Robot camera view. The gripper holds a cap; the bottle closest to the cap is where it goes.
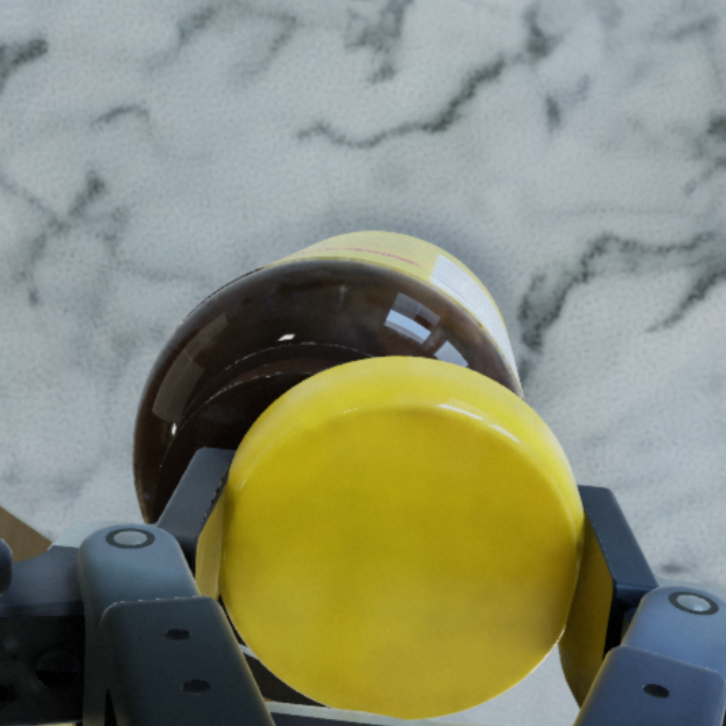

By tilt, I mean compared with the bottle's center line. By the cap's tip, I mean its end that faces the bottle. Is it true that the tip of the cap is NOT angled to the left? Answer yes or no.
no
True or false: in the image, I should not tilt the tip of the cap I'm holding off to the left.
True
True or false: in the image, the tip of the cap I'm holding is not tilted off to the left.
False
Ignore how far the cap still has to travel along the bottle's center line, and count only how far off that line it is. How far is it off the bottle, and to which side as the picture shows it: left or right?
16 mm to the right
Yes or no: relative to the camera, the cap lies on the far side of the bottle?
No
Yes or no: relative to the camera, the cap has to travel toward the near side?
No
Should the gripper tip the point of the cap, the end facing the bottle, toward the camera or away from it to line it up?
Away from it
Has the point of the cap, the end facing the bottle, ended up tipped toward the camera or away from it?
Toward the camera
